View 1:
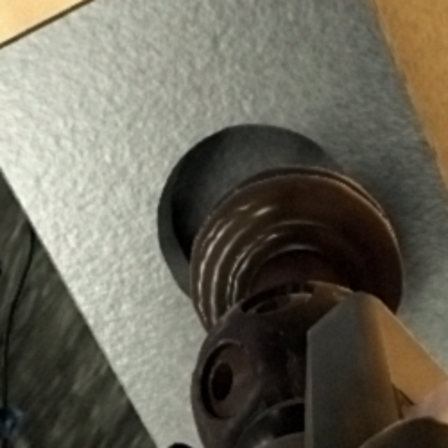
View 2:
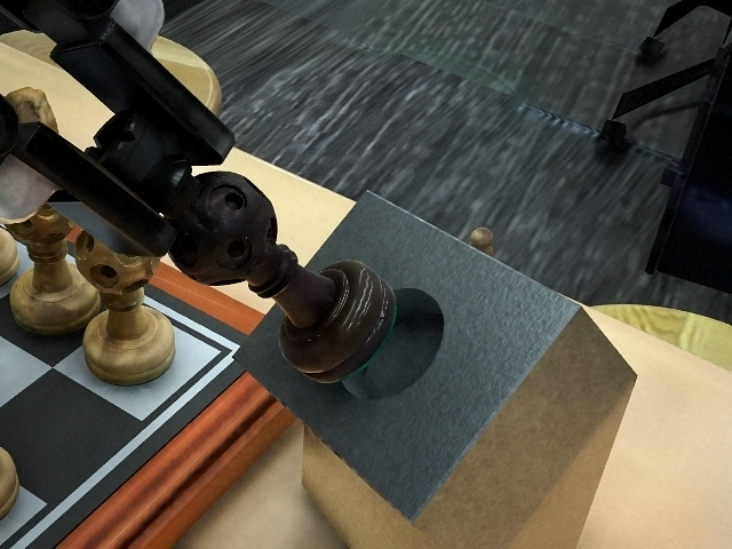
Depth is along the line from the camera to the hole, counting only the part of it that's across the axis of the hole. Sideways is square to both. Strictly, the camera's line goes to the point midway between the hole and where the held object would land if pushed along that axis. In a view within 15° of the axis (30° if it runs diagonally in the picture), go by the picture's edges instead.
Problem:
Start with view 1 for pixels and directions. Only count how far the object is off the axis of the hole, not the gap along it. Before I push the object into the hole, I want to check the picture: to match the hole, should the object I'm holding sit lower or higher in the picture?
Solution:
higher

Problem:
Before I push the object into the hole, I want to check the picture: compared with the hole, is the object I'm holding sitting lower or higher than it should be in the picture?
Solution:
lower

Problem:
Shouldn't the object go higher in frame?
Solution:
Yes

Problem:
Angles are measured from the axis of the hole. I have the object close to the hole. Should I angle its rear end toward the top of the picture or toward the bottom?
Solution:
Top

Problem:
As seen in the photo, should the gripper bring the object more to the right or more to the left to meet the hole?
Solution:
It should bring it more to the left.

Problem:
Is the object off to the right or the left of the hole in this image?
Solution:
The right

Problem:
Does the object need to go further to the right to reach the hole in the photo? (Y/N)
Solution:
N

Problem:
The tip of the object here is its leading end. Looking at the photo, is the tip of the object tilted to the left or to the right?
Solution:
To the left.

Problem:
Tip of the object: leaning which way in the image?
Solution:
Left

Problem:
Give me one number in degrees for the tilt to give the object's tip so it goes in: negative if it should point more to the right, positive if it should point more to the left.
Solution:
-5°
